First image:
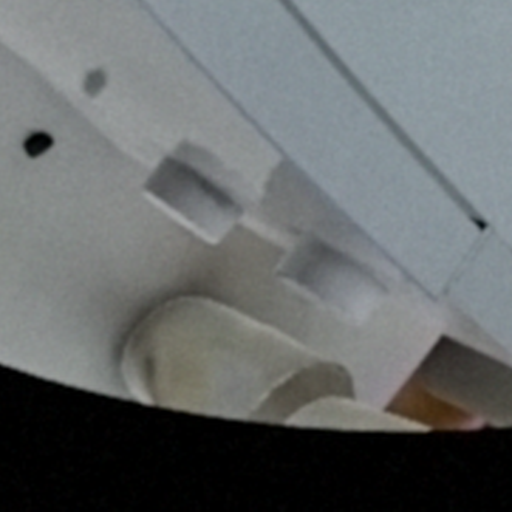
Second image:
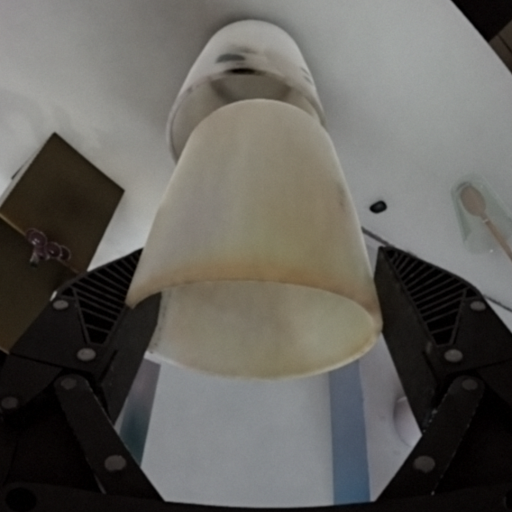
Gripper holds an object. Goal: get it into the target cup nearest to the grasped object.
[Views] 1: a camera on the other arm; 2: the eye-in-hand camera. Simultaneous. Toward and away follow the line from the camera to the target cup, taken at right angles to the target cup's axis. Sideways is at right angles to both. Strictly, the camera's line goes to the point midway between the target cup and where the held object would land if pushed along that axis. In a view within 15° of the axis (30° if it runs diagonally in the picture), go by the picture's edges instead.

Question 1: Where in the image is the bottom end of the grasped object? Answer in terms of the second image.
(260,156)

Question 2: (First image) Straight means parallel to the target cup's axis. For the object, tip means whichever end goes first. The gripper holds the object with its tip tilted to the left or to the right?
The tip is tilted to the left.

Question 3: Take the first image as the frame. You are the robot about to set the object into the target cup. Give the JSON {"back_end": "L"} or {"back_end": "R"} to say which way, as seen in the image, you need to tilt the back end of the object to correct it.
{"back_end": "L"}

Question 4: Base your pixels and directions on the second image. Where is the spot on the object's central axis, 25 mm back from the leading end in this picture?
(258,195)

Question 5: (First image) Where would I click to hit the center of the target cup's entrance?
(297,428)

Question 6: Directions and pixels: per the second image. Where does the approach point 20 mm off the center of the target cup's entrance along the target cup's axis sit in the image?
(244,169)

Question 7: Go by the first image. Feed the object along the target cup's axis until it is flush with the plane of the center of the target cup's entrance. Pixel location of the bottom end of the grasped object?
(285,437)

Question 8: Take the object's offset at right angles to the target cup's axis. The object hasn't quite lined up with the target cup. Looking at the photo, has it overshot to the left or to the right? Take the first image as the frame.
It has overshot to the left.

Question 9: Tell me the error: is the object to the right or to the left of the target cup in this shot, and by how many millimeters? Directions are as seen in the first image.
To the left, 7.2 millimeters

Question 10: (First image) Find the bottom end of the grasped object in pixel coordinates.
(308,451)

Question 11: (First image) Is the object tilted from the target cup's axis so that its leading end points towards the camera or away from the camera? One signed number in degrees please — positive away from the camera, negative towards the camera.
1

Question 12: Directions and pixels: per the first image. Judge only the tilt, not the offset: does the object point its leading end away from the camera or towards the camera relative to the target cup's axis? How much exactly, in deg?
1° away

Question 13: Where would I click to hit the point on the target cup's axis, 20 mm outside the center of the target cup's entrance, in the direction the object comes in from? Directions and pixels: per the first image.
(327,447)

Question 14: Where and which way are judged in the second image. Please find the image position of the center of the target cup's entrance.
(246,143)

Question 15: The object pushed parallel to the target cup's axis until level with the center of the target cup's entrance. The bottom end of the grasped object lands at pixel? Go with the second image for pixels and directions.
(260,137)

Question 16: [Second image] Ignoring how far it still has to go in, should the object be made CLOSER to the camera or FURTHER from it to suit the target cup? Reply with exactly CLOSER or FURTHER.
FURTHER

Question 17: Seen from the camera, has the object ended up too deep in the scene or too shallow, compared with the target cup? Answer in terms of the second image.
Too shallow
